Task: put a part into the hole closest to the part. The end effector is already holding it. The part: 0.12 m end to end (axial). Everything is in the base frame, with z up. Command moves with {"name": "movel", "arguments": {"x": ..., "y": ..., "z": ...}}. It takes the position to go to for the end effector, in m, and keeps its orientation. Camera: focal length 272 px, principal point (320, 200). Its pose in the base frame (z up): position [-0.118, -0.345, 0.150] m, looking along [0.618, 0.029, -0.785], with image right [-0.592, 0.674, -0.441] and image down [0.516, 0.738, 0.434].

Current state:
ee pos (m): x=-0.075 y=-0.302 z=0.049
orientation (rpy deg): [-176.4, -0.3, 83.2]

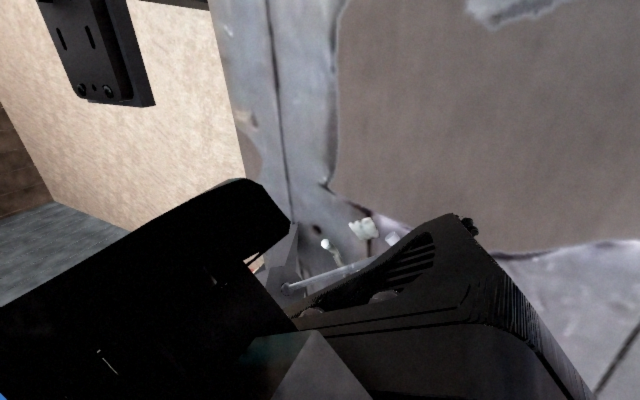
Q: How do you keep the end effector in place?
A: {"name": "movel", "arguments": {"x": -0.075, "y": -0.302, "z": 0.049}}
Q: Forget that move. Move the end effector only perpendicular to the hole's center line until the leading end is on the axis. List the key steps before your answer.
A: Now at x=-0.075 y=-0.302 z=0.049
Move by x=0.000 y=0.000 z=-0.001
x: -0.075 + 0.000 = -0.075
y: -0.302 + 0.000 = -0.302
z: 0.049 - 0.001 = 0.048
Answer: {"name": "movel", "arguments": {"x": -0.075, "y": -0.302, "z": 0.048}}
